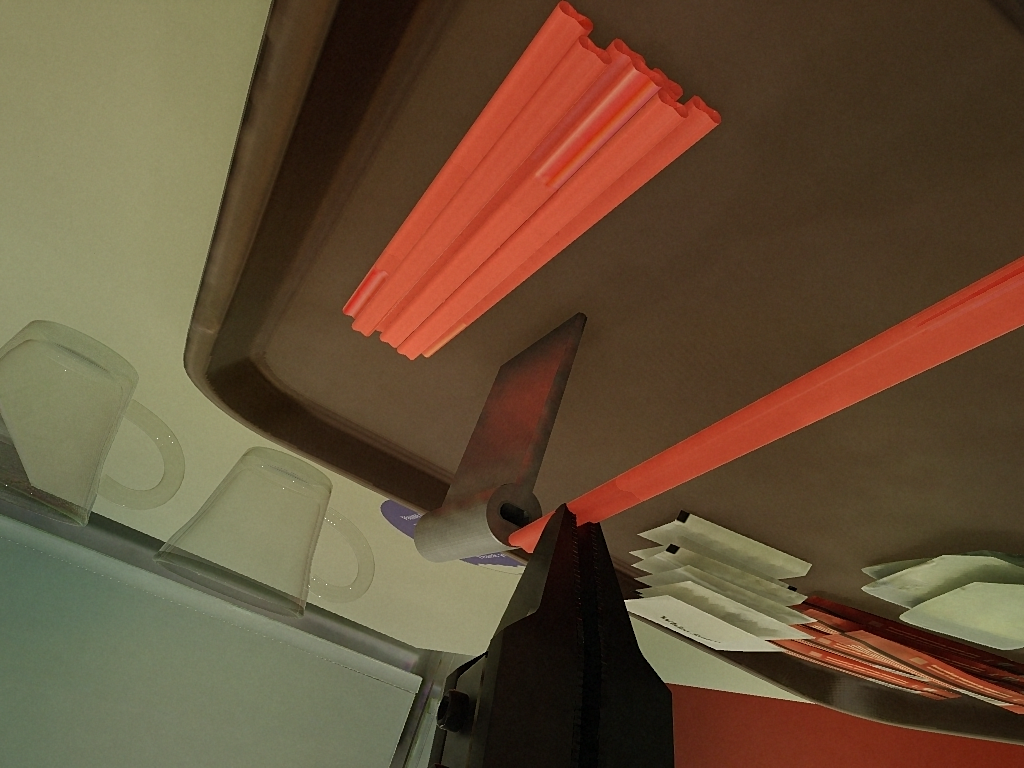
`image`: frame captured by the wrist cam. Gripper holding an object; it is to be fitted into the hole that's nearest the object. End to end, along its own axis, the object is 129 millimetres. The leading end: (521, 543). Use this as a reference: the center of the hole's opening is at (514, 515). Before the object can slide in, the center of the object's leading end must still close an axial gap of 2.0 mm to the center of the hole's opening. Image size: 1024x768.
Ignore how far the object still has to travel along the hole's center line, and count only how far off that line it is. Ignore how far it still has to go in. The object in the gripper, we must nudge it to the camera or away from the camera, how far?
Away from the camera, 1.0 mm.

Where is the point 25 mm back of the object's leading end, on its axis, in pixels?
(578, 514)

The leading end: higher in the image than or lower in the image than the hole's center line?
lower

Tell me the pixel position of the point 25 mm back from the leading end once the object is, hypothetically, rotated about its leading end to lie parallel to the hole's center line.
(584, 530)

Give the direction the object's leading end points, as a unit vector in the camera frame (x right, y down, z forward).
[-0.42, 0.40, 0.82]

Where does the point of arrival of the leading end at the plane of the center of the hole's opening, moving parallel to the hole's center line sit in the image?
(517, 544)

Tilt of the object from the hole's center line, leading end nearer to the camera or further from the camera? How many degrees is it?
0°

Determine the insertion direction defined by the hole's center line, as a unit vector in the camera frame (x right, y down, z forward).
[-0.46, 0.28, 0.84]

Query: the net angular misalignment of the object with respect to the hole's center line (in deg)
7
